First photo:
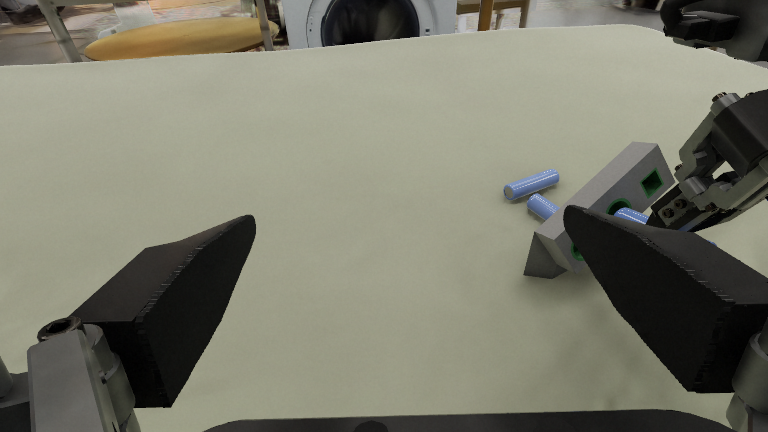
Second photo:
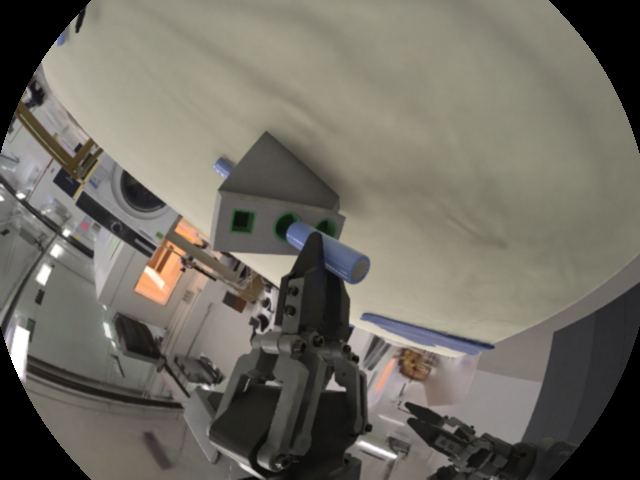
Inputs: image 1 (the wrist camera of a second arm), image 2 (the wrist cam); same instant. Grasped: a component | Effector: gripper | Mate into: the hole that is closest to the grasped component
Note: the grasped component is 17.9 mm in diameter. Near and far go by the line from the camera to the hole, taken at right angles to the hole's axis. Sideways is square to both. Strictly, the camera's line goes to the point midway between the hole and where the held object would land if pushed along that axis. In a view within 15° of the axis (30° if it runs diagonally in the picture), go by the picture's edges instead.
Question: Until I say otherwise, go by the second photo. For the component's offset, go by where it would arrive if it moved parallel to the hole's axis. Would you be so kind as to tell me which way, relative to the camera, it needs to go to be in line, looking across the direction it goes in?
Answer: Toward the camera
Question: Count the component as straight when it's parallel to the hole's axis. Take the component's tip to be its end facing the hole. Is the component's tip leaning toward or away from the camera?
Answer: It's leaning toward the camera.
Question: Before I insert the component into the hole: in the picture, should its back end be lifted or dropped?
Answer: Dropped
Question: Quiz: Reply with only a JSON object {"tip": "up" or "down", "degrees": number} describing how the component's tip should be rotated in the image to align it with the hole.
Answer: {"tip": "up", "degrees": 5.0}
